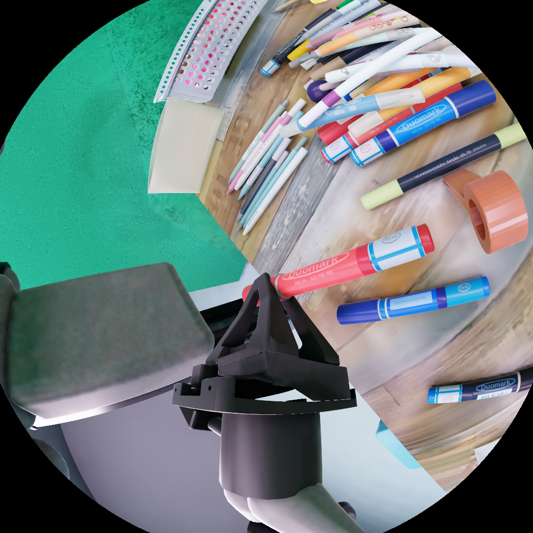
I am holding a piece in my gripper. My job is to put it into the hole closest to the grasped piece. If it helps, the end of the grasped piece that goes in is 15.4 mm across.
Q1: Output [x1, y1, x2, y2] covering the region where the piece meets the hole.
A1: [313, 130, 533, 350]
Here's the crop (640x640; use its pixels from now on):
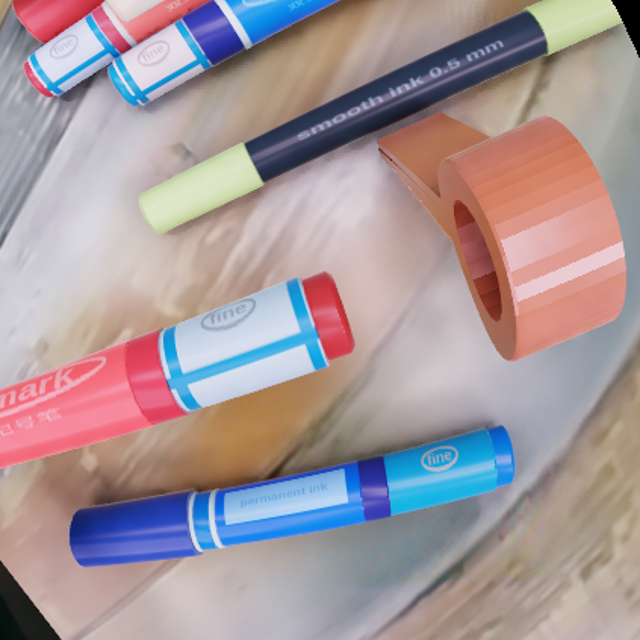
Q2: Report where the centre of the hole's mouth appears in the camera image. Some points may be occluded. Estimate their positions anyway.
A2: [478, 260]
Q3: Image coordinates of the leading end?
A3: [344, 309]
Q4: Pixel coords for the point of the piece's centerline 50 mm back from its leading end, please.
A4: [99, 396]
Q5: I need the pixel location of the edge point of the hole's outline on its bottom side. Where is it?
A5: [497, 322]
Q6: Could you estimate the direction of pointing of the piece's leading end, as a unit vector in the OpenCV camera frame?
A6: [0.62, -0.28, -0.73]
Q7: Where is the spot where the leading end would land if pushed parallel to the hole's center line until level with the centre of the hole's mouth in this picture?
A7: [481, 255]
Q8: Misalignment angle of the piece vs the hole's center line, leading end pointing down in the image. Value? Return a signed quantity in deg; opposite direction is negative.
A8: 0
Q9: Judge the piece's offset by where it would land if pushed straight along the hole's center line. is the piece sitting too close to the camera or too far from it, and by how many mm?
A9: too close to the camera, 3.7 mm
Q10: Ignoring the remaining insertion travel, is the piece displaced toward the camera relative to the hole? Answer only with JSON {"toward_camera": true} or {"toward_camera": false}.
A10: {"toward_camera": true}
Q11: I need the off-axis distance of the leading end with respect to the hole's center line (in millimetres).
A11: 3.7 mm
